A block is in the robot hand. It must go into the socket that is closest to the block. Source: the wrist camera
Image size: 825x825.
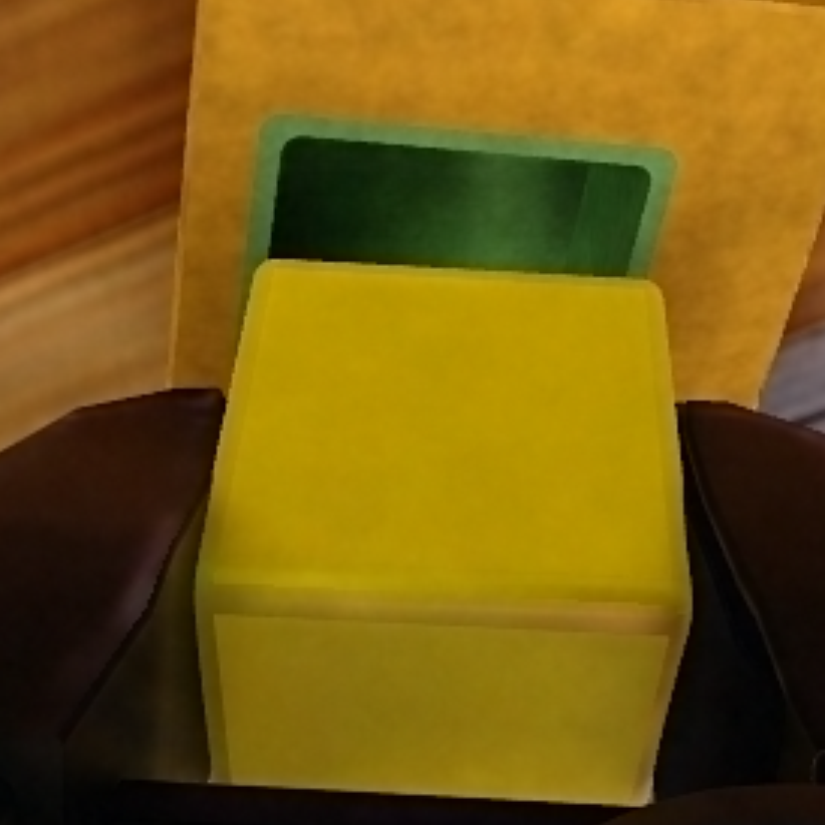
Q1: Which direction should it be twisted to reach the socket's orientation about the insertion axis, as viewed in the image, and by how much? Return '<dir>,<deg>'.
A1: clockwise,7

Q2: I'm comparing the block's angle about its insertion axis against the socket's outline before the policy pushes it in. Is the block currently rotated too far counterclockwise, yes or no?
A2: Yes.

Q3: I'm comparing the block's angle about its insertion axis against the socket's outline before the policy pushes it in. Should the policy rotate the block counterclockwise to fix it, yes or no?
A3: No.

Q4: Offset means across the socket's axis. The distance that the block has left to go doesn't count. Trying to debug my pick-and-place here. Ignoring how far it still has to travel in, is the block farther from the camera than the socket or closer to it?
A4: Closer

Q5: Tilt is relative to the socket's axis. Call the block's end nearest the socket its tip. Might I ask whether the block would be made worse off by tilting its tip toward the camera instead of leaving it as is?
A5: Yes

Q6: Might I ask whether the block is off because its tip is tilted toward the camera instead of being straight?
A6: Yes

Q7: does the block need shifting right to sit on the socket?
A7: yes

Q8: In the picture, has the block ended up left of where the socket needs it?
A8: Yes

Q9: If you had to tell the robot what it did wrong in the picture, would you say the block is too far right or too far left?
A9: I'd say it's too far left.

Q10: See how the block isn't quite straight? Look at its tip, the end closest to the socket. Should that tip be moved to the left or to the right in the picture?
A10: Left

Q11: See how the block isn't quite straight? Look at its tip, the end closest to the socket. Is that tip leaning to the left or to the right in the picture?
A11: Right

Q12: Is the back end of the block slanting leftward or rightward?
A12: It slants leftward.
